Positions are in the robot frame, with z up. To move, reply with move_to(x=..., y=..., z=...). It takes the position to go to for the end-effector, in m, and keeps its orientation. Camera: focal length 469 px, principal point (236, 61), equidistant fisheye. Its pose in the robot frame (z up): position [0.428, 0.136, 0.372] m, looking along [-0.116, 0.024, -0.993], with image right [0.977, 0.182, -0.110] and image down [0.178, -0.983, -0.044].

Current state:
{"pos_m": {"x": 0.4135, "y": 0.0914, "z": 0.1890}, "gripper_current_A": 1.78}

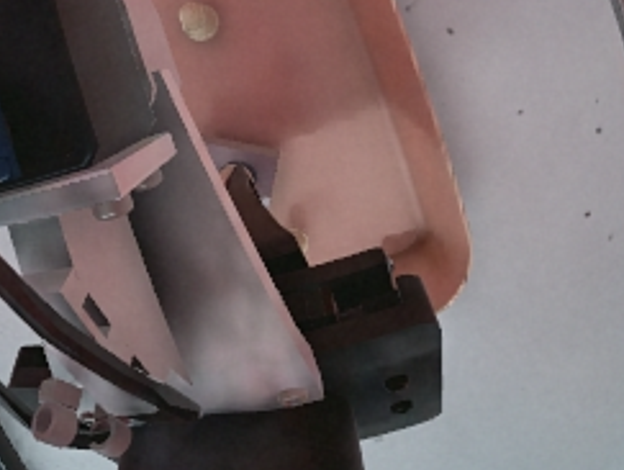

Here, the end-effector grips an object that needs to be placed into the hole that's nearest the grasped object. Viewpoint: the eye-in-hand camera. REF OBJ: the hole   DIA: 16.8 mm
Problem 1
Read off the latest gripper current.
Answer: 1.78 A

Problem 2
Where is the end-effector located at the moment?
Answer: {"x": 0.4135, "y": 0.0914, "z": 0.1890}

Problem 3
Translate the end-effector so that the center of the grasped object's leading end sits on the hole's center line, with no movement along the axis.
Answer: move_to(x=0.4141, y=0.0913, z=0.1890)
